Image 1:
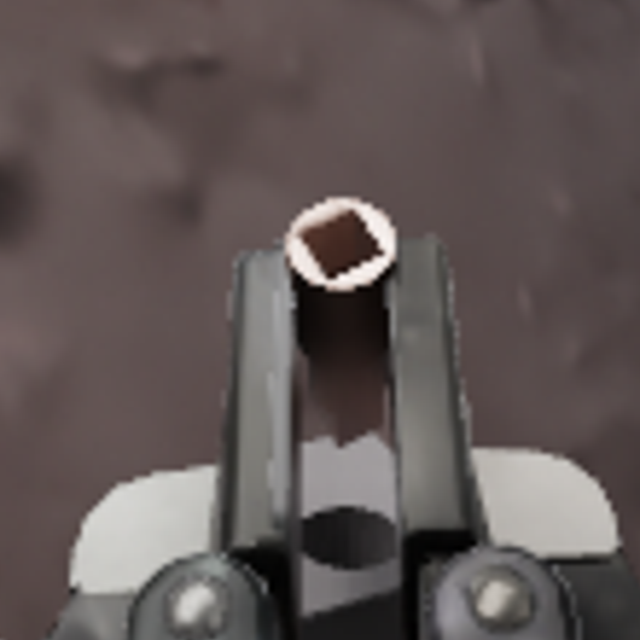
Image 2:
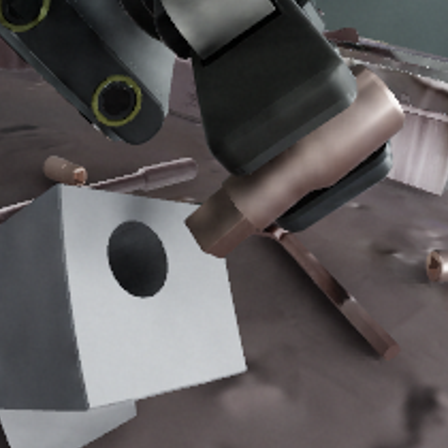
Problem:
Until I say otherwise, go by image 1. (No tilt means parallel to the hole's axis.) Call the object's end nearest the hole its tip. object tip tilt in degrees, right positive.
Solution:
3
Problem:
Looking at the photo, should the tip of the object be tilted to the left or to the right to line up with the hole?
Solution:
To the left.
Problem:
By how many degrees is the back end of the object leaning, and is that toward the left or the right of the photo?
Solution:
3°, toward the left.
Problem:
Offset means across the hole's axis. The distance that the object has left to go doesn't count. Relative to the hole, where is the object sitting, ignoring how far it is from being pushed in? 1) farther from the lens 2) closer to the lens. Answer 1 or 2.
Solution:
1
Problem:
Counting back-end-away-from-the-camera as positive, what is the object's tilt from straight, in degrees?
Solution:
-32 degrees
